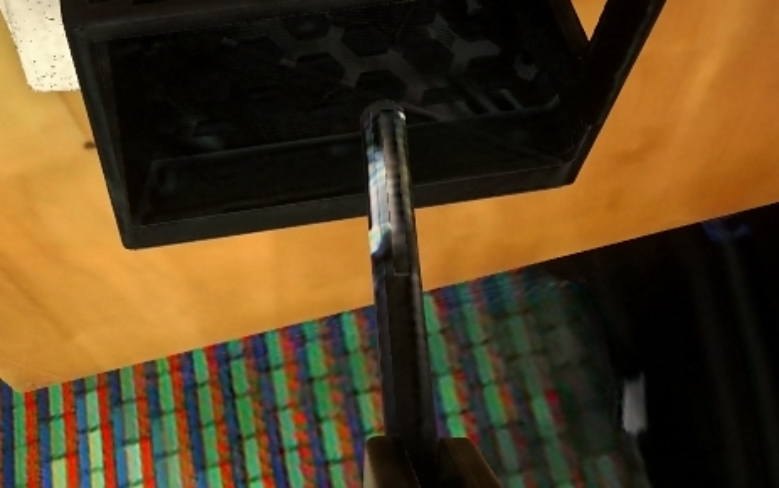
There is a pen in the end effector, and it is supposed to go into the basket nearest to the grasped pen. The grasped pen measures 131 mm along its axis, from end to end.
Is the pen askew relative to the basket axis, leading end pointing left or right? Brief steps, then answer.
Leading end at [381, 112]
50 mm back along its center line: [397, 289]
If it were straight, that would be at [434, 286]
The difference has a component of 35.2 px left
At about 4.66 px/mm, that's 35.2 / 4.66 = 7.6 mm
Its rear end leans asin(7.6 / 50) = 9° that way, so its leading end points right
Answer: Right

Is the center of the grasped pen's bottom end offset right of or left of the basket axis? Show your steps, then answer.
Leading end at [381, 112], basket at [368, 111]
Gap along the axis ≈ 1.1 mm
Pushed straight in, it lands at [380, 109]
Its miss has a component of 13.1 px right
Scale that way ≈ 4.21 px/mm
Offset = 13.1 / 4.21 = 3.1 mm
Answer: Right

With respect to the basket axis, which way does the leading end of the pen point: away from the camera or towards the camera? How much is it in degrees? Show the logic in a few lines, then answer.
If it were straight, the pen would be seen about 50° from end-on
It's seen about 48° from end-on
Its rear end leans 50 - 48 = 2° towards the camera, so its leading end points away from the camera
Answer: 2 deg away
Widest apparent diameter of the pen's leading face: 44 px
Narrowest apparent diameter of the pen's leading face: 31 px
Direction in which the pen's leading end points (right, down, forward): [-0.02, -0.91, 0.41]
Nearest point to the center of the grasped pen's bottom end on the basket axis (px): [369, 115]
